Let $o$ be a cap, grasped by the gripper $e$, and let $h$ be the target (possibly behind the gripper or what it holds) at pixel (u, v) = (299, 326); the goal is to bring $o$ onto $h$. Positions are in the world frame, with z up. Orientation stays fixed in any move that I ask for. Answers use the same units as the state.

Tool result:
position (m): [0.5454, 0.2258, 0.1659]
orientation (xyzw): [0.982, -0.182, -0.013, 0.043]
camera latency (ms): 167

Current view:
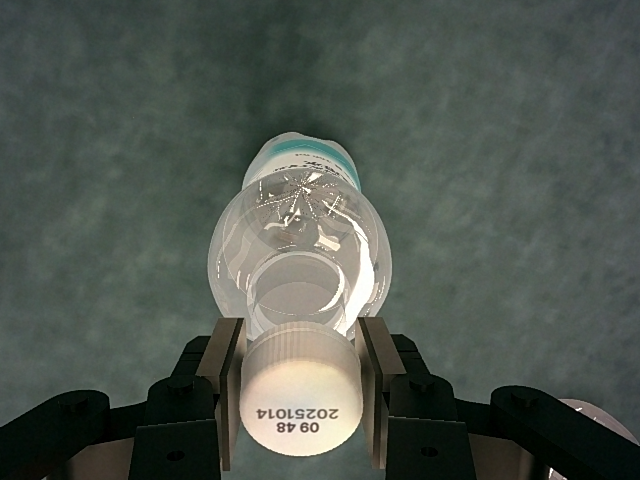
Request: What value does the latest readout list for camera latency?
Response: 167 ms
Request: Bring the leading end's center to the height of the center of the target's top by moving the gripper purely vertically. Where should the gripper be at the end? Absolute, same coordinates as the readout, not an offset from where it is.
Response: [0.5454, 0.2258, 0.1601]
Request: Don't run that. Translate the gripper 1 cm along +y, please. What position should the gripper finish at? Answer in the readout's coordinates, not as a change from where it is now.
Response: [0.5454, 0.2358, 0.1659]
